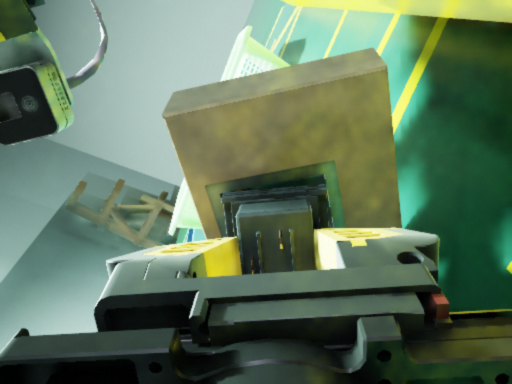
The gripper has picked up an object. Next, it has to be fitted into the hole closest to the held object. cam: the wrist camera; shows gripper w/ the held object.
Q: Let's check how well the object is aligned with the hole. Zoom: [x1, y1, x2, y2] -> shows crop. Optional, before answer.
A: [130, 160, 350, 380]
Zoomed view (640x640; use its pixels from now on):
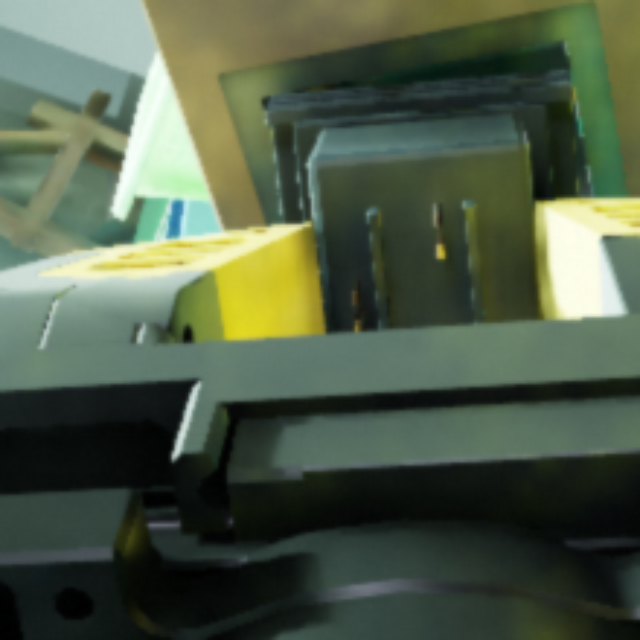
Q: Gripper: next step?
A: Tilt the object's rear end 20° away from the viewer, pivoting on its leading end. Turn it 7° anticlockwise, as seen from its rear end. Shift the object 2 mm to the right and 1 mm away from the viewer. Then guide it straight in.
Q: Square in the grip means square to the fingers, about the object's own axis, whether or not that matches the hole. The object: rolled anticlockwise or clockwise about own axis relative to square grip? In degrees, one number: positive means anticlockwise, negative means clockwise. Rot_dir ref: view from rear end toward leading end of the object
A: 0
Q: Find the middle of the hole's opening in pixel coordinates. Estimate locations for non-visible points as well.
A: (442, 200)
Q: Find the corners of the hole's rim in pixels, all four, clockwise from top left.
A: (260, 98), (565, 39), (611, 293), (336, 339)
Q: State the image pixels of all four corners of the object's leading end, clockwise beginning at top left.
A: (271, 94), (567, 69), (588, 364), (303, 384)
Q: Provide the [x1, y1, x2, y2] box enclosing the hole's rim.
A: [260, 39, 611, 339]
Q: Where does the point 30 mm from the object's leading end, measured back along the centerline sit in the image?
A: (429, 299)
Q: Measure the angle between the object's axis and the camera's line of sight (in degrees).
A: 17°
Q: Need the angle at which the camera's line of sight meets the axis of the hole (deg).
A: 35°
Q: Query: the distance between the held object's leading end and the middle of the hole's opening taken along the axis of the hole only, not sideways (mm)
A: 9 mm
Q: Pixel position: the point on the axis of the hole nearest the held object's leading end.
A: (444, 236)
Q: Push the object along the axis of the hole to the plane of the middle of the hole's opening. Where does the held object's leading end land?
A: (430, 195)
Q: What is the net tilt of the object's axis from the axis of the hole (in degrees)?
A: 20°
